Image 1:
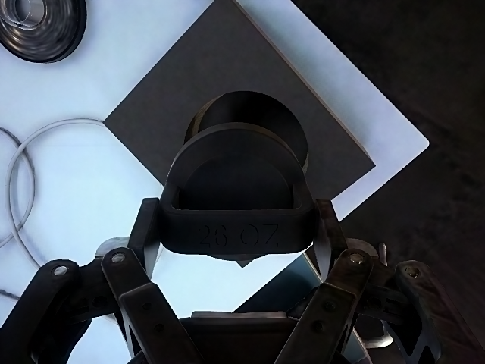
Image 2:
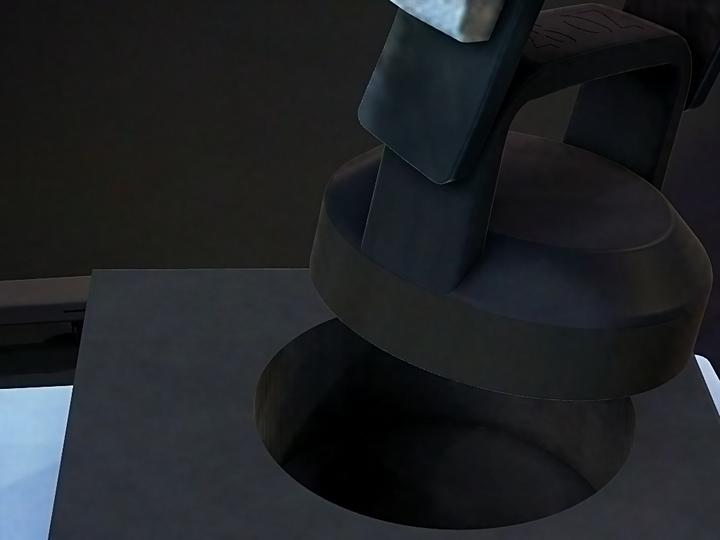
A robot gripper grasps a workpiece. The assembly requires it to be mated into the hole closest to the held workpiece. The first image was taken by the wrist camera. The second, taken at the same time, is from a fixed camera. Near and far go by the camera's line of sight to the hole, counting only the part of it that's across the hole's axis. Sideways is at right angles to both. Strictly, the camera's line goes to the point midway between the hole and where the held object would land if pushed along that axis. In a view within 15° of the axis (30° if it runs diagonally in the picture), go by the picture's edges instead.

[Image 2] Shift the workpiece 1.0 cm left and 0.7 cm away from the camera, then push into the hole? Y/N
No. Tilt the workpiece's tail end 8° left and 7° toward the camera, pivoting on its leading end. Then make that move, and slide it straight in.
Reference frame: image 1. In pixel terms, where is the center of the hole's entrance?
(244, 155)
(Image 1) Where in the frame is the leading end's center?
(236, 188)
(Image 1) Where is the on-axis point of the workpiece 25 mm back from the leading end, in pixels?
(236, 206)
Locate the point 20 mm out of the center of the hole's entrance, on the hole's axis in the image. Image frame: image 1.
(239, 163)
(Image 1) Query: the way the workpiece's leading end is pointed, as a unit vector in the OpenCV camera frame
[-0.02, -0.35, 0.94]
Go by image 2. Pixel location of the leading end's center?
(500, 299)
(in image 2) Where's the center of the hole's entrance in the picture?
(444, 404)
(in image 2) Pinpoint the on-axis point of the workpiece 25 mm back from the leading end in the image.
(529, 182)
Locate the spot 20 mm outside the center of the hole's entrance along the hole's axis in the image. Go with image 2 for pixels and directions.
(449, 324)
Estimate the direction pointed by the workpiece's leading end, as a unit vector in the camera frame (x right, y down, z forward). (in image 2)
[-0.18, 0.89, 0.43]
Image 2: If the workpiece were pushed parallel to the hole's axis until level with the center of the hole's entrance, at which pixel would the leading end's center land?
(489, 428)
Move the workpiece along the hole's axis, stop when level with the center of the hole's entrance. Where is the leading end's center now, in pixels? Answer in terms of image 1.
(244, 173)
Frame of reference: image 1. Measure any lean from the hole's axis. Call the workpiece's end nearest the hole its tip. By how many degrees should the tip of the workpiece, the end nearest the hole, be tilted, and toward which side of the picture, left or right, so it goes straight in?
10° to the right
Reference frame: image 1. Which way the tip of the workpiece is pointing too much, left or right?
It points too much to the left.
